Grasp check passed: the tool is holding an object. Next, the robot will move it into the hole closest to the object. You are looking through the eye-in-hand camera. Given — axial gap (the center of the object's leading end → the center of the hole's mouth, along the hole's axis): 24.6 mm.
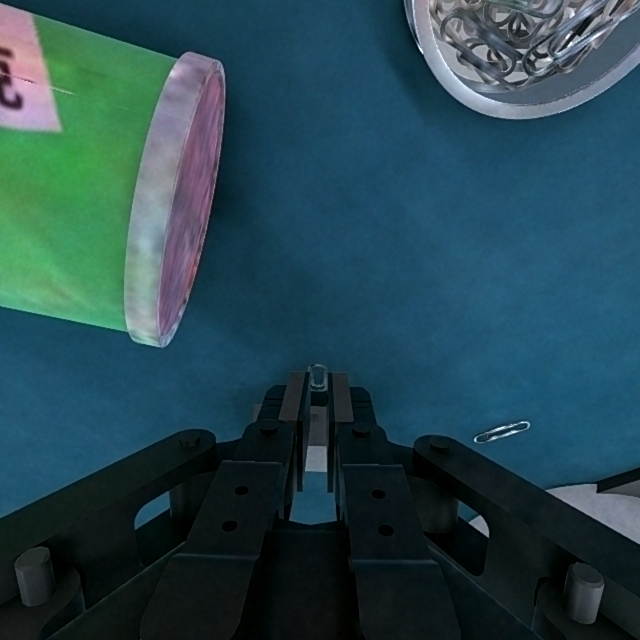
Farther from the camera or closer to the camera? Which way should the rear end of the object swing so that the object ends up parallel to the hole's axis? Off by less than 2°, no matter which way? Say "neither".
Farther
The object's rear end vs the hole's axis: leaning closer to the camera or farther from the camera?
Closer
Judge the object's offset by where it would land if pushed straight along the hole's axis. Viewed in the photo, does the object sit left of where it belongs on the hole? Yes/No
No
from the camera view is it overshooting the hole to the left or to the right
to the right
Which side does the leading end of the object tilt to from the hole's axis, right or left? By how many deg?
2° right
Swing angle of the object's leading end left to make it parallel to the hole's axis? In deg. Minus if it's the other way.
2
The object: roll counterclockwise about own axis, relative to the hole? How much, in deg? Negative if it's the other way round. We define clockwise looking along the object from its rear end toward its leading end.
-2
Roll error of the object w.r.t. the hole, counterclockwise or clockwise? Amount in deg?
2° clockwise
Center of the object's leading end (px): [317, 390]
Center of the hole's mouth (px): [306, 417]
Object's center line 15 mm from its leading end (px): [318, 377]
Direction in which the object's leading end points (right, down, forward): [-0.04, 0.44, 0.90]
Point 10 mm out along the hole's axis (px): [308, 406]
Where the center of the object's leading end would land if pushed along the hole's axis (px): [310, 418]
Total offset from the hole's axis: 0.0020 m
